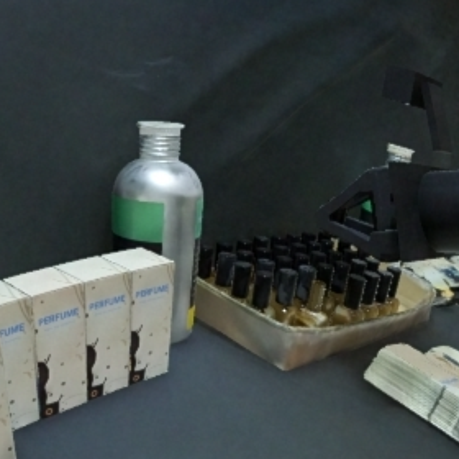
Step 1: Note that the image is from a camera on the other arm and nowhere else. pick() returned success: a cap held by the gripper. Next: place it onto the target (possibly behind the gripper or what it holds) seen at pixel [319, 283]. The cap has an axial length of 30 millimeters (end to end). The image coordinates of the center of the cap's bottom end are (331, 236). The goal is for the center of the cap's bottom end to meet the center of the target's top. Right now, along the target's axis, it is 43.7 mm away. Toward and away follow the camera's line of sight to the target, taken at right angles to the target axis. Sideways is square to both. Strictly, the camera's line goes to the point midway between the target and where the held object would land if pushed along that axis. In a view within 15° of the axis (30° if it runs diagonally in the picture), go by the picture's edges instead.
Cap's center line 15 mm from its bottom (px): (335, 218)
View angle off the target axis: 72 degrees
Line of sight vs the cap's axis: 76 degrees
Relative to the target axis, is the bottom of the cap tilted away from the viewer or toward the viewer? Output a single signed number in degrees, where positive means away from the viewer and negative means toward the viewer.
1
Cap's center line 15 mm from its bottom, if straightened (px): (334, 218)
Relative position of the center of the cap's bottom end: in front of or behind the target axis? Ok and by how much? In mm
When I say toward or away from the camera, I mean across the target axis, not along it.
Unclear from this view: somewhere between 12.0 mm in front and 7.0 mm behind. A closer look or another angle would help.
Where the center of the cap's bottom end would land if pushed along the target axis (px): (322, 285)
